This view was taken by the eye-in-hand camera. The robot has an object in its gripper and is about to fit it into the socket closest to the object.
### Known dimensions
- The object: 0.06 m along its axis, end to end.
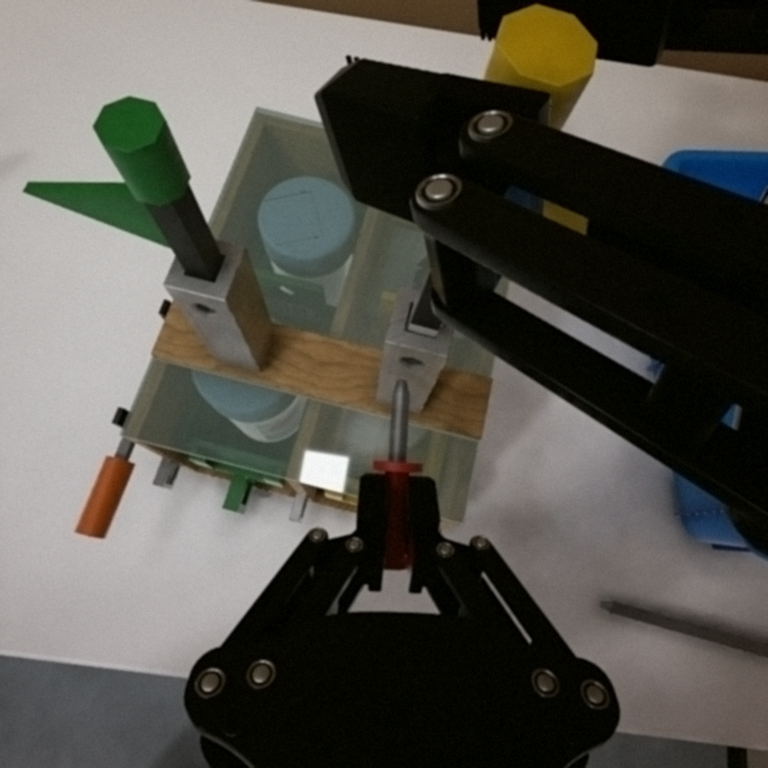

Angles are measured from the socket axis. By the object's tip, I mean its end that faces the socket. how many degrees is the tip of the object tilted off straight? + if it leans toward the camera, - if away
+10°
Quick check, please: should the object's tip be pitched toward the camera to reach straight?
No
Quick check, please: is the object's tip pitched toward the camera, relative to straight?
Yes
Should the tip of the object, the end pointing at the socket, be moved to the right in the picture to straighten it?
Yes
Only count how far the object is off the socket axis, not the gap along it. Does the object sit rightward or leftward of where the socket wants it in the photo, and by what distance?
Leftward, 1.8 mm
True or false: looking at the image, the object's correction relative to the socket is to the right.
True
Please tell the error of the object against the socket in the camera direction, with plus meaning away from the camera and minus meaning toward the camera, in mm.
+6.0 mm
